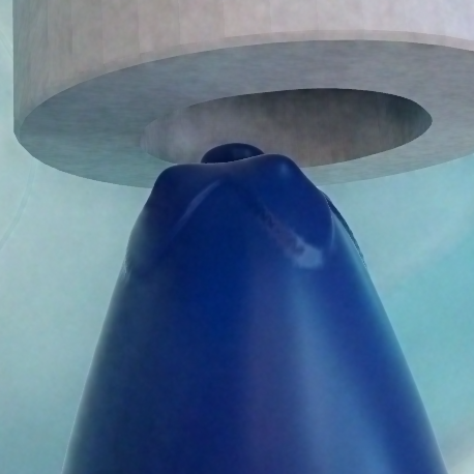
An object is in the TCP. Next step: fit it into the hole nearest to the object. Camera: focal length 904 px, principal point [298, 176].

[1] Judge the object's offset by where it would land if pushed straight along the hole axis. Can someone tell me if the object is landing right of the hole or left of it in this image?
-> It's landing left of it.

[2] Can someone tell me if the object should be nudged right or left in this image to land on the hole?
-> It should be nudged right.

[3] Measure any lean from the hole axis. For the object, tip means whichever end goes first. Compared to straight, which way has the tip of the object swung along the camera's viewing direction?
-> Away from the camera

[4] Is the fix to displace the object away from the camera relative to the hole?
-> No
